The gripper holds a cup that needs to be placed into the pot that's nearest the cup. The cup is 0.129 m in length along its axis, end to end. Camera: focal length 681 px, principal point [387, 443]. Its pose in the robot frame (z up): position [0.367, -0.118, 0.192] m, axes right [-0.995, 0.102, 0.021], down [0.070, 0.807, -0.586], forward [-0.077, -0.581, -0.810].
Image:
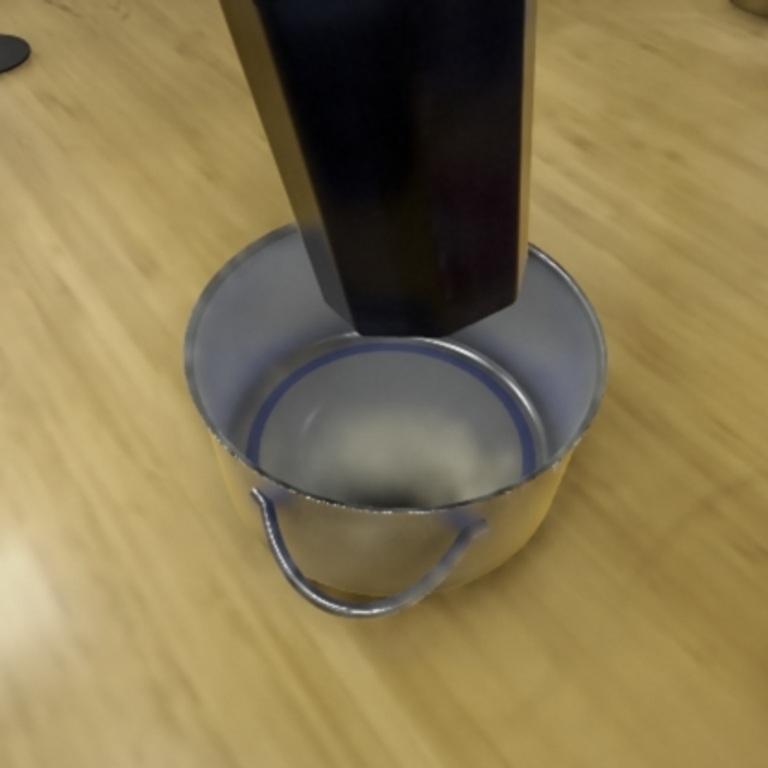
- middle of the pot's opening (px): [396, 331]
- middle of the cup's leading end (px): [425, 282]
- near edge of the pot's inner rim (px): [382, 507]
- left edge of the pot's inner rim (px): [194, 319]
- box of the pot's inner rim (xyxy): [189, 207, 600, 507]
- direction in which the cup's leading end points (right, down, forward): [0.17, 0.72, 0.68]
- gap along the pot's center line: 11.2 mm
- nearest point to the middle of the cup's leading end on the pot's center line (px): [397, 301]
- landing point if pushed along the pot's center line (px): [423, 313]

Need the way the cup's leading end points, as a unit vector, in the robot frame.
[-0.17, 0.20, -0.96]

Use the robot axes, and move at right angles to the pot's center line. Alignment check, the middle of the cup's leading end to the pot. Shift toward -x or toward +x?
+x

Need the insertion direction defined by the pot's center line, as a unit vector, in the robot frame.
[0.00, 0.00, -1.00]

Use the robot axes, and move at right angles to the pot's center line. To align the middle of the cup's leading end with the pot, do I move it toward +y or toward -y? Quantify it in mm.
+y, 6.5 mm

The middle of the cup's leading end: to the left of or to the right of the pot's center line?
right

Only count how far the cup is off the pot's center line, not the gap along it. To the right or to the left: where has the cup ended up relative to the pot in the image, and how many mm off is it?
To the right, 7.1 mm

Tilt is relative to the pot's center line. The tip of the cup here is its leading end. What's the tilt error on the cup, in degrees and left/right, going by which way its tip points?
12° right

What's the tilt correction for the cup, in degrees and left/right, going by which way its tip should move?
12° left

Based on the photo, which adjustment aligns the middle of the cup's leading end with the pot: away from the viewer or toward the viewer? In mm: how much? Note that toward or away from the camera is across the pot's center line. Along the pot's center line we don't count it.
toward, 7.8 mm

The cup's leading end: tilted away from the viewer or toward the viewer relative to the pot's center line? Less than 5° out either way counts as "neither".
toward

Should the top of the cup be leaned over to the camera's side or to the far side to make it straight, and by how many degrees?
To the camera's side, 10 degrees.
